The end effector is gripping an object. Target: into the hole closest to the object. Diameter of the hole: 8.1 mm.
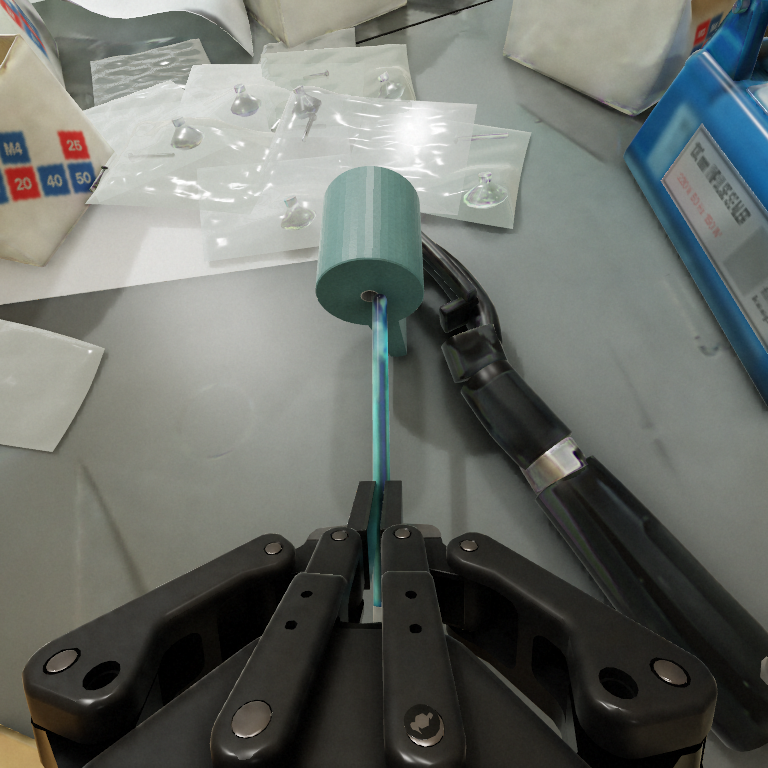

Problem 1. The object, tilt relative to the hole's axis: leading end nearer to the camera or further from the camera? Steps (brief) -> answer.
Leading end at (379, 296)
50 mm back along its center line: (380, 395)
If it were straight, that would be at (378, 391)
The difference has a component of 3.6 px further from the camera
At about 0.91 px/mm, that's 3.6 / 0.91 = 4.0 mm
Its rear end leans asin(4.0 / 50) = 5° that way, so its leading end points nearer to the camera
Answer: Nearer

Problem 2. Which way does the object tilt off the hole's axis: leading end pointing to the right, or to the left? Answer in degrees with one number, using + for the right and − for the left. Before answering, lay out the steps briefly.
Leading end at (379, 296)
50 mm back along its center line: (380, 395)
If it were straight, that would be at (378, 391)
The difference has a component of 1.9 px to the right
At about 2.29 px/mm, that's 1.9 / 2.29 = 0.8 mm
Its rear end leans asin(0.8 / 50) = 1° that way, so its leading end points to the left
Answer: -1

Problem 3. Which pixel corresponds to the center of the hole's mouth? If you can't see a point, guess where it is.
(370, 296)

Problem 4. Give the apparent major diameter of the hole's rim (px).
17

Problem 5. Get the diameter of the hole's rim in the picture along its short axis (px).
10

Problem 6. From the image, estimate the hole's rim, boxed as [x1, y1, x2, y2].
[361, 290, 378, 301]

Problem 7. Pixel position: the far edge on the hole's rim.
(370, 301)

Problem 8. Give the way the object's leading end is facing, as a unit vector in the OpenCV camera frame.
[-0.01, -0.94, 0.34]

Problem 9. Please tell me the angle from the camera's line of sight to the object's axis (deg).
58

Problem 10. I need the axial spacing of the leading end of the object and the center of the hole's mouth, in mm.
0.3

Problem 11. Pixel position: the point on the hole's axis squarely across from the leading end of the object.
(369, 296)

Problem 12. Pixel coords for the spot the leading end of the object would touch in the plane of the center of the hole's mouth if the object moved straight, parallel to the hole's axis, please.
(379, 296)
